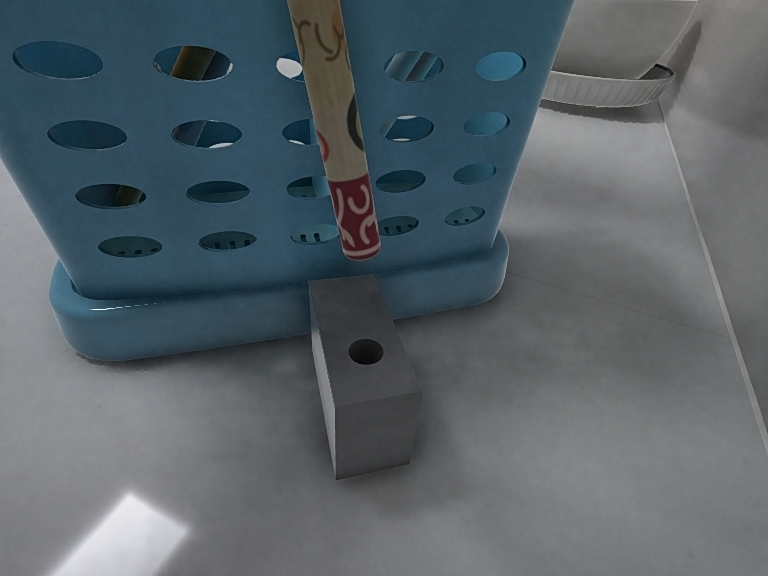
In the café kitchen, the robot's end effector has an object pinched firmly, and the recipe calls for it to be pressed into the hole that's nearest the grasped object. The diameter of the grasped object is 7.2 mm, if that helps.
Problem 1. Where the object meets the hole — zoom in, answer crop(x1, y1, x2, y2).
crop(220, 100, 550, 430)
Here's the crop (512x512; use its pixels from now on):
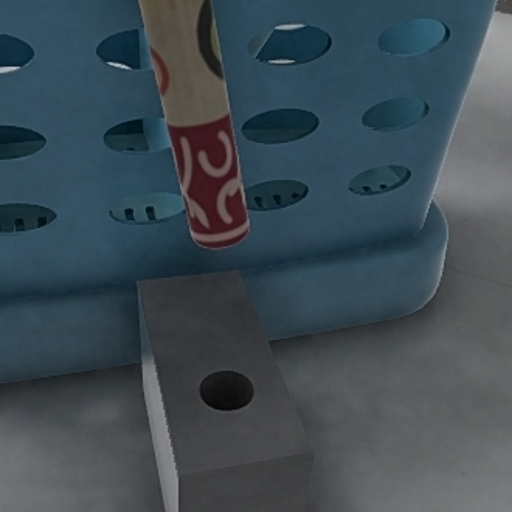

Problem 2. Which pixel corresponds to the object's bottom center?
(222, 238)

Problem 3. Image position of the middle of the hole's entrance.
(226, 390)

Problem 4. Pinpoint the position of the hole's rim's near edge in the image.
(225, 411)

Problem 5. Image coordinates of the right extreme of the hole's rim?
(254, 391)

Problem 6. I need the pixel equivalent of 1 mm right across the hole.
6.5

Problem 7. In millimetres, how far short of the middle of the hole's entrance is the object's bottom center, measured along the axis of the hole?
30 mm

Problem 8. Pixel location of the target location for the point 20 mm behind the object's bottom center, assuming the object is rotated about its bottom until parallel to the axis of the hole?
(228, 78)

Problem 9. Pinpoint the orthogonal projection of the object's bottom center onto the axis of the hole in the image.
(235, 227)

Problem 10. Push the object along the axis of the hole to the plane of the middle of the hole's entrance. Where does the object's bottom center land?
(215, 402)

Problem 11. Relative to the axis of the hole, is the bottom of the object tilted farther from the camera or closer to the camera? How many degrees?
closer, 6°

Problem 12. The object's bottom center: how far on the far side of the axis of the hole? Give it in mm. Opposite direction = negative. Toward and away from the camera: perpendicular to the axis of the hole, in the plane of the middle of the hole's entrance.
-3

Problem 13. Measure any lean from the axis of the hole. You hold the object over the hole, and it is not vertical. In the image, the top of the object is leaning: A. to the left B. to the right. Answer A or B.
A

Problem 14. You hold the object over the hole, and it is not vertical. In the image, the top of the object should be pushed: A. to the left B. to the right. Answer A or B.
B
